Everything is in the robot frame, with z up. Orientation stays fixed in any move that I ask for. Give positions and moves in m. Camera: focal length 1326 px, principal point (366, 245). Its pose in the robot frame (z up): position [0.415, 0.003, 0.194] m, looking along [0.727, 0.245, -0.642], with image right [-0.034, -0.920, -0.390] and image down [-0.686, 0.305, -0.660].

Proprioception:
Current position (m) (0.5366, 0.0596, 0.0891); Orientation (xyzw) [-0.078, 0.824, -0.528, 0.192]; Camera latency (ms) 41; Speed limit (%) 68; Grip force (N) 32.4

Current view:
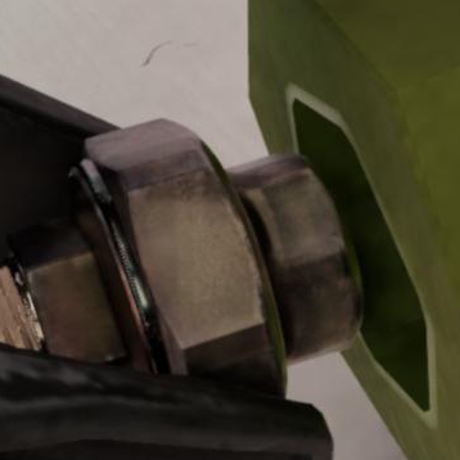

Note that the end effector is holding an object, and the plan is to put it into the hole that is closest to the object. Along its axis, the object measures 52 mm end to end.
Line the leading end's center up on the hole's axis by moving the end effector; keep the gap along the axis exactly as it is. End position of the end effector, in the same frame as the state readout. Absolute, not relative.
(0.5367, 0.0608, 0.0852)
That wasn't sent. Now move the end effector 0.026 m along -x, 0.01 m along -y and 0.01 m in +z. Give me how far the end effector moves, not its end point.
(-0.0260, -0.0100, 0.0100)
